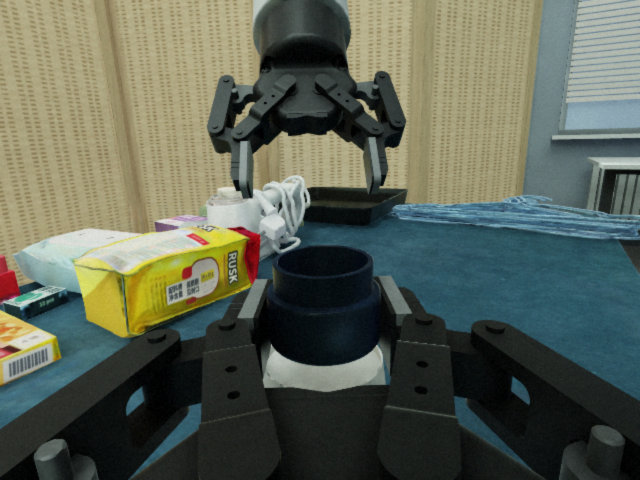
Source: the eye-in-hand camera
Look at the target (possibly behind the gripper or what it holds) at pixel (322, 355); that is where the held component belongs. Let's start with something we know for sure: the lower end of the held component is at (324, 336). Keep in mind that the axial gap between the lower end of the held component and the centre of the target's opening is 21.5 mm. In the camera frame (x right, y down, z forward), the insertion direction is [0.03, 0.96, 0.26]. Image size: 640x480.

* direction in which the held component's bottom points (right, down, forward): [0.03, 0.96, 0.28]
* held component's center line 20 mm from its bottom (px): (323, 287)
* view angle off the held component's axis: 60°
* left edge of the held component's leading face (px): (270, 338)
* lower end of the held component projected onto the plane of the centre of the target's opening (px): (326, 385)
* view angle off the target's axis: 58°
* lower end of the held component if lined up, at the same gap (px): (321, 311)
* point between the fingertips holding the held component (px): (324, 305)
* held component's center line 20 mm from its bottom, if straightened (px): (323, 287)
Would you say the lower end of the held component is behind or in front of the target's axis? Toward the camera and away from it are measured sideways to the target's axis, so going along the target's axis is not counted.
in front
